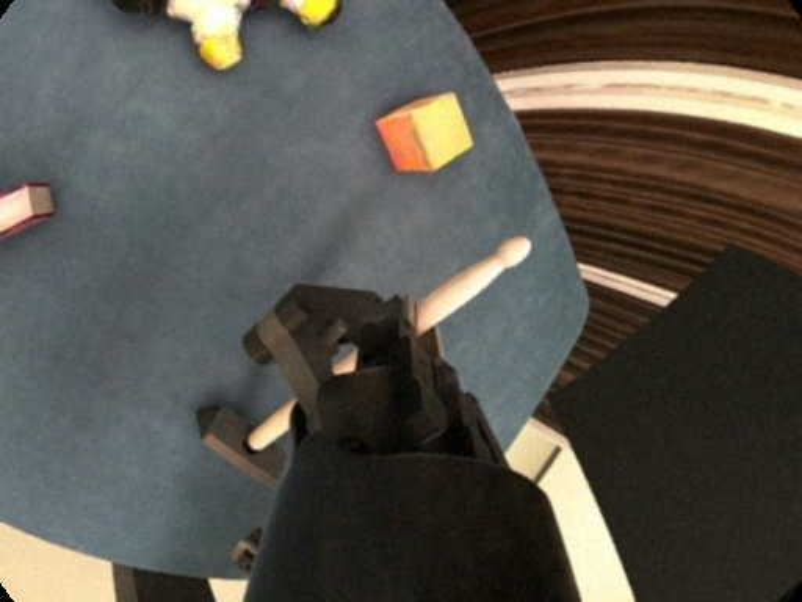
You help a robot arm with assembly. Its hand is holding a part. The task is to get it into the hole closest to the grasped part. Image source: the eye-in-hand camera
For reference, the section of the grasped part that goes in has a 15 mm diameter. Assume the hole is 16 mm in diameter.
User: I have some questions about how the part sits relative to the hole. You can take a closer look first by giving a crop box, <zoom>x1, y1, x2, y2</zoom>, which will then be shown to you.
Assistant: <zoom>170, 350, 330, 510</zoom>
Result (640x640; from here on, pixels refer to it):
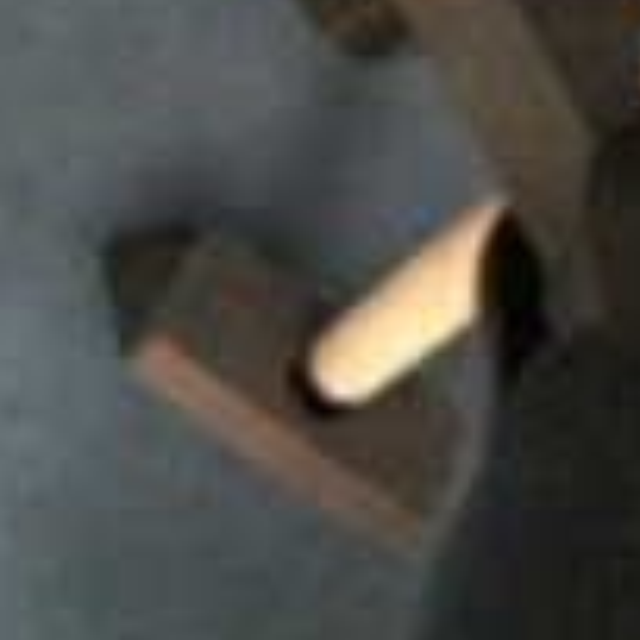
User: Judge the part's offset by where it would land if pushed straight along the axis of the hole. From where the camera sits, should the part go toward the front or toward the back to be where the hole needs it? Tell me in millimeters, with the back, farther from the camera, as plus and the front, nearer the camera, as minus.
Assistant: -4.7 mm
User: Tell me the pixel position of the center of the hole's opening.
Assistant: (320, 383)
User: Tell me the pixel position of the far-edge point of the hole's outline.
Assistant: (344, 366)
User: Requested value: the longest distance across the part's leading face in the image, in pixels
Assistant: 70 px
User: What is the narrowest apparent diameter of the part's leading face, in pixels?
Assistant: 51 px
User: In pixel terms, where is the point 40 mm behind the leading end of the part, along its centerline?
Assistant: (446, 293)
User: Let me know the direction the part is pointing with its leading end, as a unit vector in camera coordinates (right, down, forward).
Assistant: [-0.75, 0.60, 0.29]
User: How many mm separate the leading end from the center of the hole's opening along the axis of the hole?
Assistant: 0.9 mm
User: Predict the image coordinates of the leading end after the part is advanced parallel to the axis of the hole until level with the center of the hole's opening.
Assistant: (334, 373)
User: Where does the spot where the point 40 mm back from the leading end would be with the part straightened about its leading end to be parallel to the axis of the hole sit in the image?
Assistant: (450, 293)
